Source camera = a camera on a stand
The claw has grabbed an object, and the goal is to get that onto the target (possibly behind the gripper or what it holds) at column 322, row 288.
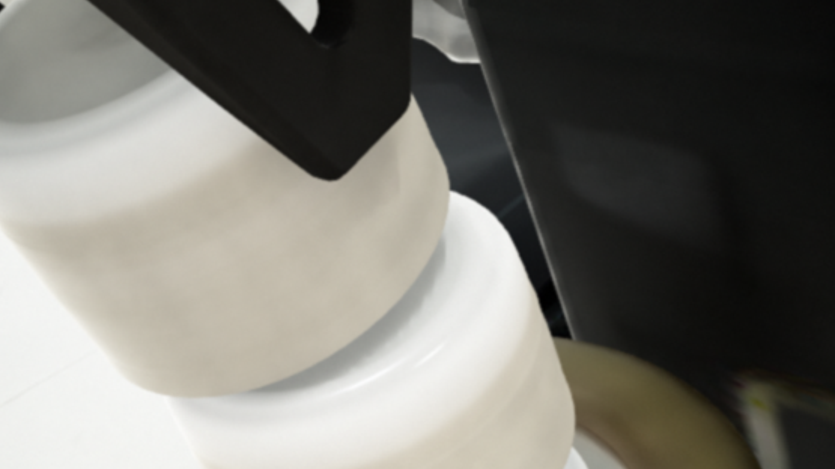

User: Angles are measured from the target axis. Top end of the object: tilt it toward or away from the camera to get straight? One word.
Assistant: away

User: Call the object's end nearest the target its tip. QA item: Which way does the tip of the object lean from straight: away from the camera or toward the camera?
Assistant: The tip leans 5.9° away from the camera.

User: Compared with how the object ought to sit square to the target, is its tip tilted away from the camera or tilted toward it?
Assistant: Away from the camera

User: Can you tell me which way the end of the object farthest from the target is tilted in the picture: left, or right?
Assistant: Left

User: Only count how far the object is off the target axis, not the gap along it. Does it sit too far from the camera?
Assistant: Yes.

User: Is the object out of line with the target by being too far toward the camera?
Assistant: No

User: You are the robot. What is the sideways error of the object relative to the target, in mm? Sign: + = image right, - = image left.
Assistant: -4.4 mm
